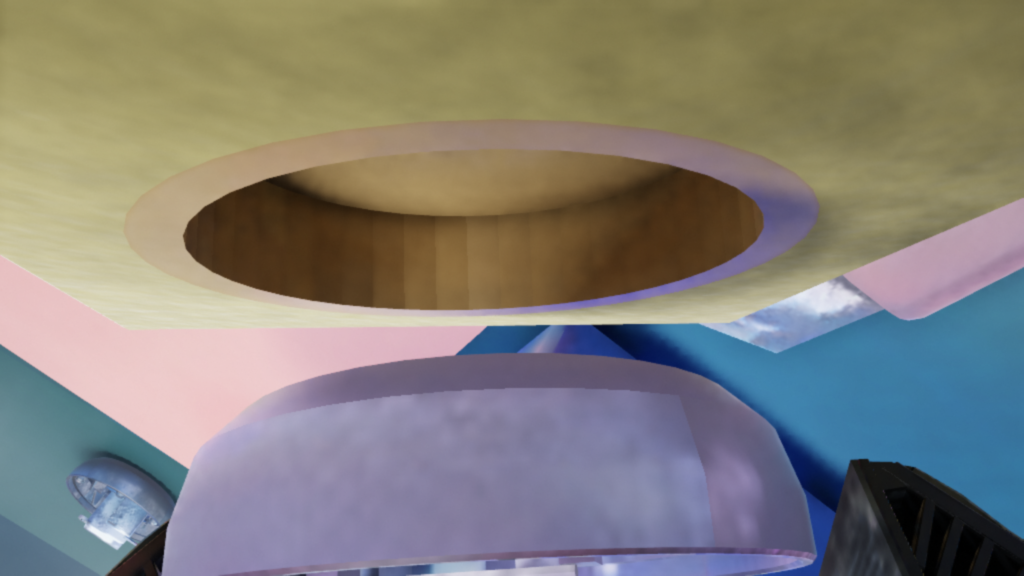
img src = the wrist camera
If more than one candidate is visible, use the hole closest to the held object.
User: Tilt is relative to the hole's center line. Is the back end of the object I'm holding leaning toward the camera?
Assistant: Yes.

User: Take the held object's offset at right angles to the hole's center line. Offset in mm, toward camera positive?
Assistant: 0.7 mm

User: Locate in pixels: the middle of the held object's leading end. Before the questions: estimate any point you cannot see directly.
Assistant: (488, 429)

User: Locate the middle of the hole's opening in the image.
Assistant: (478, 256)

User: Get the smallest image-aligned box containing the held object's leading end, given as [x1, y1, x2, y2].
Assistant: [224, 348, 745, 475]

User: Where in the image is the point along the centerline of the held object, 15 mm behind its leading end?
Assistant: (493, 570)

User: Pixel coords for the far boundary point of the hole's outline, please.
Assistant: (481, 309)

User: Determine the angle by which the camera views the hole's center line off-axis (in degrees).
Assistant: 75°

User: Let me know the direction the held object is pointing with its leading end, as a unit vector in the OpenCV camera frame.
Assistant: [-0.05, -0.92, 0.39]

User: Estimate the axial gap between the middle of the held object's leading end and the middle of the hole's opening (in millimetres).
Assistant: 20.3 mm

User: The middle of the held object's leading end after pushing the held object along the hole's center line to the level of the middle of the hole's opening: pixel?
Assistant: (482, 254)

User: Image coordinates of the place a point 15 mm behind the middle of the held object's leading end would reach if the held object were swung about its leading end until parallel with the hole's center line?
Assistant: (493, 569)

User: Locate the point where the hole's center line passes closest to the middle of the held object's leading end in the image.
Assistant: (484, 429)
